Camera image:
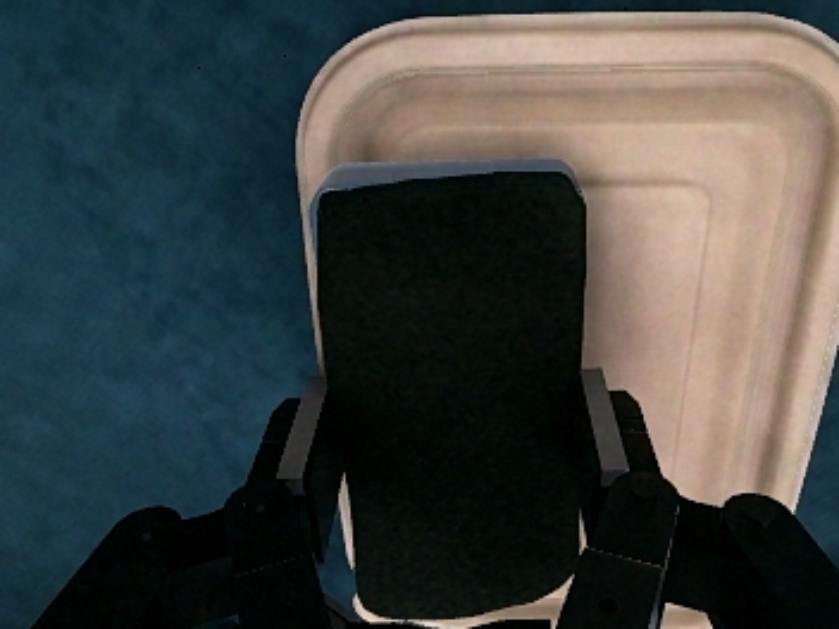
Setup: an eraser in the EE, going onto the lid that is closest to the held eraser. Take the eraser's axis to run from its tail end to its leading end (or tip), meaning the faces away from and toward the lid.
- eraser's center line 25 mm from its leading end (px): (455, 436)
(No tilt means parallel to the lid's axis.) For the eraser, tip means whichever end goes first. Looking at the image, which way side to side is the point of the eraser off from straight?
Left
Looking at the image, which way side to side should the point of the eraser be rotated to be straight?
Right
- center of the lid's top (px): (569, 403)
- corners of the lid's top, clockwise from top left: (448, 182), (718, 185), (661, 572), (458, 564)
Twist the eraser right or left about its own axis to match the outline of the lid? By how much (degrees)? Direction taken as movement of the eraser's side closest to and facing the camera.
right, 1°
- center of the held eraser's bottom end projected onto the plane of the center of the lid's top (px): (458, 367)
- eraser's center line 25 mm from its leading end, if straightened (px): (448, 436)
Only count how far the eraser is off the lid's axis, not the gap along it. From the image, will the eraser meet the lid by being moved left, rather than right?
No
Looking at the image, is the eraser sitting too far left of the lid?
Yes
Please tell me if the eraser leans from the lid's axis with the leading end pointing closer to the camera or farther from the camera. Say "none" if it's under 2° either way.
none
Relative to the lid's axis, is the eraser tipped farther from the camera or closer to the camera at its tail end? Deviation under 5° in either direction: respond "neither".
neither
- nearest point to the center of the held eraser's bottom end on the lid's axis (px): (569, 407)
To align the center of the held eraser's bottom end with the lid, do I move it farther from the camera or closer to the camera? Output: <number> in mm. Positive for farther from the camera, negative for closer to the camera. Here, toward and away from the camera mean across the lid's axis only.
9.9
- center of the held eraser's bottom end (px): (457, 371)
